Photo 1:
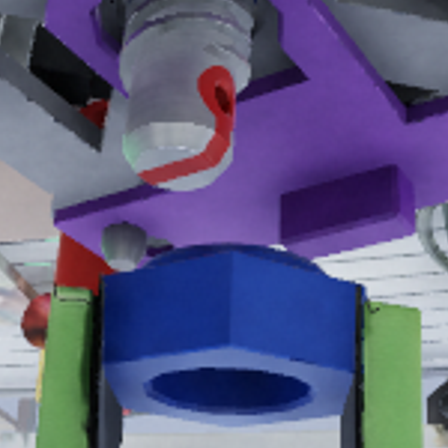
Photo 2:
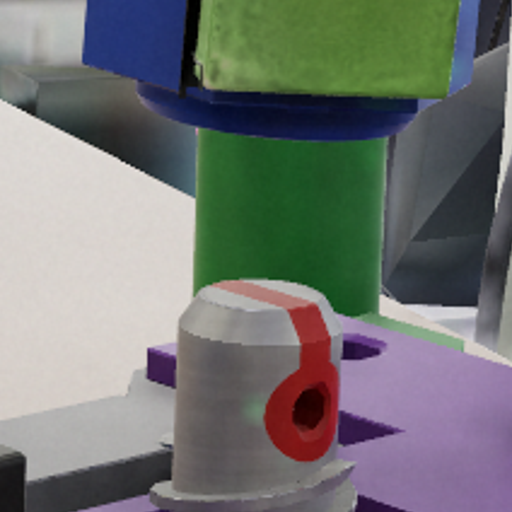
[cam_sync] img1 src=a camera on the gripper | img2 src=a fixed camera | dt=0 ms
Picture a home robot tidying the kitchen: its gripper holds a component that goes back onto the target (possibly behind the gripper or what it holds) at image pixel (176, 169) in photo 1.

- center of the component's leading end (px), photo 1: (233, 281)
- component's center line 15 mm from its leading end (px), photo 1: (230, 386)
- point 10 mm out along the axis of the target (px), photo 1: (171, 231)
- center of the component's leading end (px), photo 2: (275, 113)
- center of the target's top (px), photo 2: (261, 293)
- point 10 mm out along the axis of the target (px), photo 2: (265, 193)
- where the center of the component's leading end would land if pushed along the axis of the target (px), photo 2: (269, 271)
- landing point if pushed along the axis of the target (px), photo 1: (237, 181)
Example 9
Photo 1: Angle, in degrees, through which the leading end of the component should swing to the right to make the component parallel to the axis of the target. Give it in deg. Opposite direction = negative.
0.2
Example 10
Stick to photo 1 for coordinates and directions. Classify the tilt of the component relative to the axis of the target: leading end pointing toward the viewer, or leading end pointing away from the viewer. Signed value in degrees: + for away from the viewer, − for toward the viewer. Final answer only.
-2.8
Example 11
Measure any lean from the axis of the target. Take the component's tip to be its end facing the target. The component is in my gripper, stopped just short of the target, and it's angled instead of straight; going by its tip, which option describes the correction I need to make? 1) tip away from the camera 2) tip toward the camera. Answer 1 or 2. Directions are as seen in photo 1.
1
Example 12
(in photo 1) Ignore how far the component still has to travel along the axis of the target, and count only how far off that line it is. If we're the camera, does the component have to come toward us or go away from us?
toward us
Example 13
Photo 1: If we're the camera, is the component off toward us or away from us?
away from us
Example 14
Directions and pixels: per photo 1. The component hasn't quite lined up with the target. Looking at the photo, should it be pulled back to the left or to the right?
It should be pulled back to the left.
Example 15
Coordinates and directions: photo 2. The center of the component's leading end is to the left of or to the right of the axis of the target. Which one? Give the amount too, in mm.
right, 0.7 mm
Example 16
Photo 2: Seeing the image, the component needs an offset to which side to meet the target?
The left
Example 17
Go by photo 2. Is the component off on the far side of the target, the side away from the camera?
Yes
